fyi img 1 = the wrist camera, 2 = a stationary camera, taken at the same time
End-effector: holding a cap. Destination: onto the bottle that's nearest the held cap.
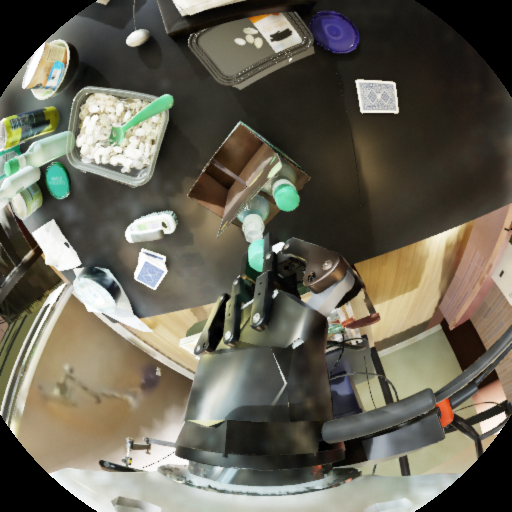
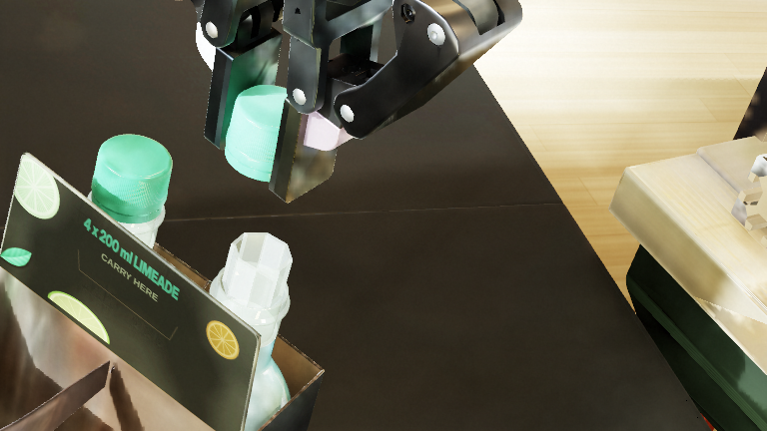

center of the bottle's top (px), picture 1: (253, 236)
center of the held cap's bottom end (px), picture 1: (261, 249)
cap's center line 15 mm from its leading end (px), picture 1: (262, 259)
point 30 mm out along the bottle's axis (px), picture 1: (255, 253)
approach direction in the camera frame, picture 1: [-0.04, -0.63, 0.78]
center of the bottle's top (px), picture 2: (261, 251)
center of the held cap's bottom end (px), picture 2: (263, 157)
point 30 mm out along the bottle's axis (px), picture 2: (281, 179)
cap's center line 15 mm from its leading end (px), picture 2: (272, 119)
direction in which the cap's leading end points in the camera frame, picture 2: [-0.23, 0.77, 0.59]
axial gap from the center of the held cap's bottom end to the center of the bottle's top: 32.8 mm
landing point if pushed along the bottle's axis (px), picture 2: (243, 236)
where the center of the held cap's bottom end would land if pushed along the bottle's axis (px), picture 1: (259, 231)
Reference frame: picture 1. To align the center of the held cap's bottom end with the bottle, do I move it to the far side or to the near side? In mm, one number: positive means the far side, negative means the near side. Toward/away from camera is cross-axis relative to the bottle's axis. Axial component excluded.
5.9
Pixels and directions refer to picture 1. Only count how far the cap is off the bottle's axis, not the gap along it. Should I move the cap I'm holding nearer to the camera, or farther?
I should move it farther.
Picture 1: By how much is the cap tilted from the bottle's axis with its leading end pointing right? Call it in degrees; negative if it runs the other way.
-1
